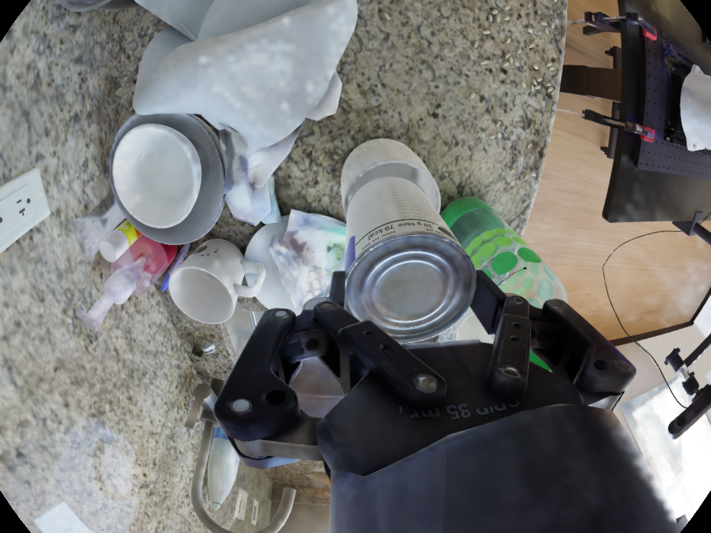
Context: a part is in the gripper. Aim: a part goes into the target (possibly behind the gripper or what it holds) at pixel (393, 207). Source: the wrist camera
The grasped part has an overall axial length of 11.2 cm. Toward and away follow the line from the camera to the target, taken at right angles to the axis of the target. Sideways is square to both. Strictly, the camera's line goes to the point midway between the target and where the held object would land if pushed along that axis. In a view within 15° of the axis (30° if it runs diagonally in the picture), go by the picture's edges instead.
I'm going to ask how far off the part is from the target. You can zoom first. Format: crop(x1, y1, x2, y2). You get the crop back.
crop(300, 130, 500, 330)
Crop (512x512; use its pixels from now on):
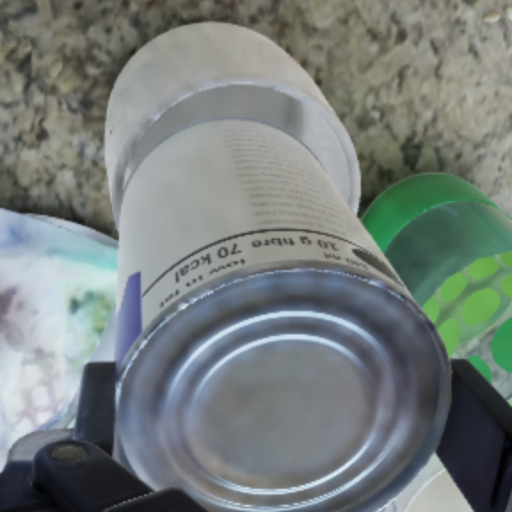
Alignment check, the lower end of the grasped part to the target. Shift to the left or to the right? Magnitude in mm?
right, 6.4 mm
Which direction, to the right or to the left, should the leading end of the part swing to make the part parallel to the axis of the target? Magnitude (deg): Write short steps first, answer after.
Leading end at (228, 222)
50 mm back along its center line: (248, 289)
If it were straight, that would be at (250, 294)
The difference has a component of 0.7 px to the left
At about 3.53 px/mm, that's 0.7 / 3.53 = 0.2 mm
Its back end leans asin(0.2 / 50) = 0° that way
Answer: 0°
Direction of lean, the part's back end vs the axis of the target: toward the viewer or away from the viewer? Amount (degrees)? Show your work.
If it were straight, the part would be seen about 25° from end-on
It's seen about 23° from end-on
Its back end leans 25 - 23 = 2° toward the viewer, so its leading end points away from the viewer
Answer: toward, 2°
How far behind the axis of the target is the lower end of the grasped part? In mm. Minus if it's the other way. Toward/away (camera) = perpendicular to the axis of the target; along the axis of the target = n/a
3.5
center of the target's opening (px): (239, 198)
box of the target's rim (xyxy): [121, 86, 352, 299]
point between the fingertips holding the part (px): (275, 381)
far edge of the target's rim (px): (271, 293)
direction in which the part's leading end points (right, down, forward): [-0.01, -0.53, 0.85]
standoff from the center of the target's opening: 8.3 mm
